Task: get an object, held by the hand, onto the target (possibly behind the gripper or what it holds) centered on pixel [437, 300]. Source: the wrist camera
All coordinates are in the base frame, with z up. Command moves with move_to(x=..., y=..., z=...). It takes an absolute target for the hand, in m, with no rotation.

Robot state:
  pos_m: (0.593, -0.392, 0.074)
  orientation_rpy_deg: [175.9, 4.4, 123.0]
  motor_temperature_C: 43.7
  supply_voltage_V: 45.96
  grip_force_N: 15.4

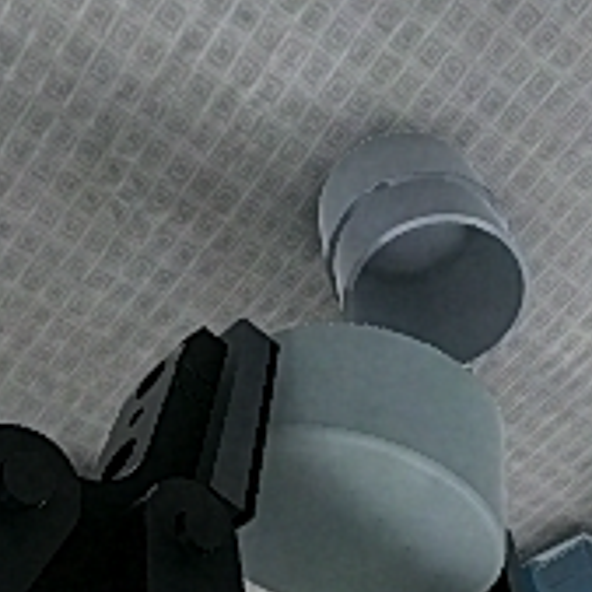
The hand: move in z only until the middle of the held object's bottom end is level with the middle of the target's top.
move_to(x=0.593, y=-0.392, z=0.032)
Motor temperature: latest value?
43.7 C
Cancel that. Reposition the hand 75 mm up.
move_to(x=0.593, y=-0.392, z=0.149)
